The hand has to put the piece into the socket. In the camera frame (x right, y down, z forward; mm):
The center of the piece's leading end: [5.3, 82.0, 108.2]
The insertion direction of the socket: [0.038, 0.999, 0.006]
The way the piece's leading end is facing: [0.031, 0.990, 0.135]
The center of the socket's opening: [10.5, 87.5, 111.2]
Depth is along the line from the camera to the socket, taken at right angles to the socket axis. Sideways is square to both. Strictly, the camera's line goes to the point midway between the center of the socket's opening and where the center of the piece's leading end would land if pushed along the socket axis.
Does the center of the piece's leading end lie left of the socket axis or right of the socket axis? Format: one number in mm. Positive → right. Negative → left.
-5
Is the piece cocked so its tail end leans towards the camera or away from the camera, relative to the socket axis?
Towards
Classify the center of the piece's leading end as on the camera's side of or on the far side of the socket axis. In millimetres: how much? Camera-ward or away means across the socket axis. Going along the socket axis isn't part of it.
Camera's side, 3 mm
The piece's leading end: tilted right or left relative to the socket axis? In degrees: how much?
Left, 1°
